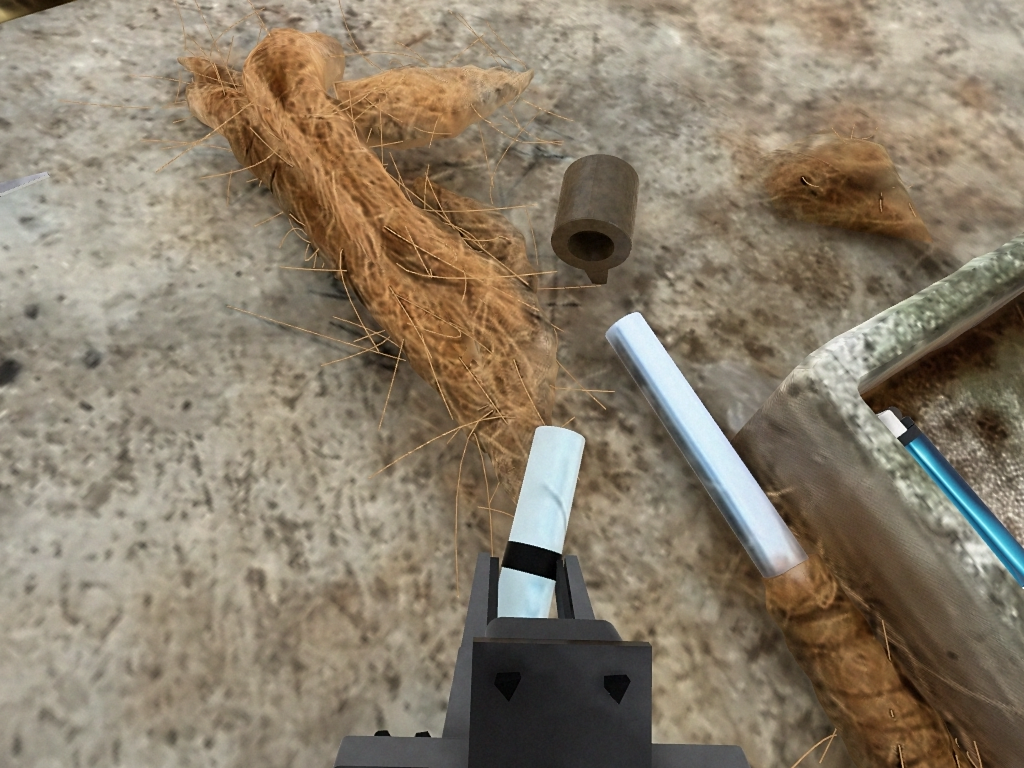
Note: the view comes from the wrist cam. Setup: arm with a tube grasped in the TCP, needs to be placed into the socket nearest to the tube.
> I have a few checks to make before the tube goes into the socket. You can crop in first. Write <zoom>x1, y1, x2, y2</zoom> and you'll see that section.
<zoom>270, 178, 860, 768</zoom>
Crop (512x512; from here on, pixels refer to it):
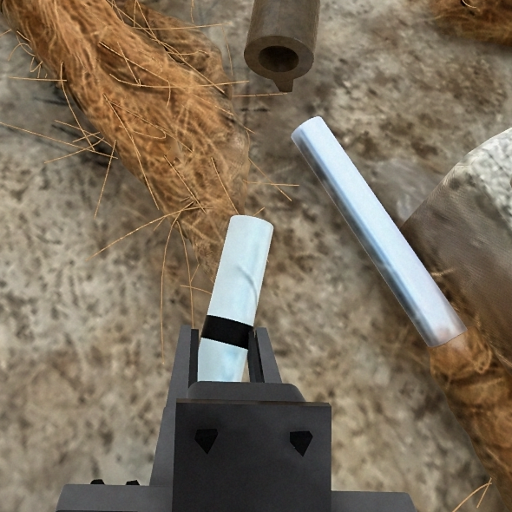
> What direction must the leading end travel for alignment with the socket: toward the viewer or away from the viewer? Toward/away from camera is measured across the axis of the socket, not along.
Away
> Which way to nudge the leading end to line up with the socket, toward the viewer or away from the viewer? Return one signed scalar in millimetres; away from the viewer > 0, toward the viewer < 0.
3.9
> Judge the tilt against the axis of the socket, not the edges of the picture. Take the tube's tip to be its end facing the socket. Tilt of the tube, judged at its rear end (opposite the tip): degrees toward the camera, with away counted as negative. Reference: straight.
-3°
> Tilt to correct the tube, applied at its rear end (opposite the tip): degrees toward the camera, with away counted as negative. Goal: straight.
3°
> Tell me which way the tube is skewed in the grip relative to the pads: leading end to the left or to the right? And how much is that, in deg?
Right, 13°
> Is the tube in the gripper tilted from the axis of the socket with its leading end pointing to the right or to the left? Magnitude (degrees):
Right, 3°
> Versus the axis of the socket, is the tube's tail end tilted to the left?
Yes
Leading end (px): [252, 222]
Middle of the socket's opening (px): [278, 59]
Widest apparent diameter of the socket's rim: 41 px
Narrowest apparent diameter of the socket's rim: 26 px
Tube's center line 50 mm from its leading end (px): [225, 341]
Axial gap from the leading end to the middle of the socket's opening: 91.5 mm
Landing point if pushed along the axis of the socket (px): [279, 54]
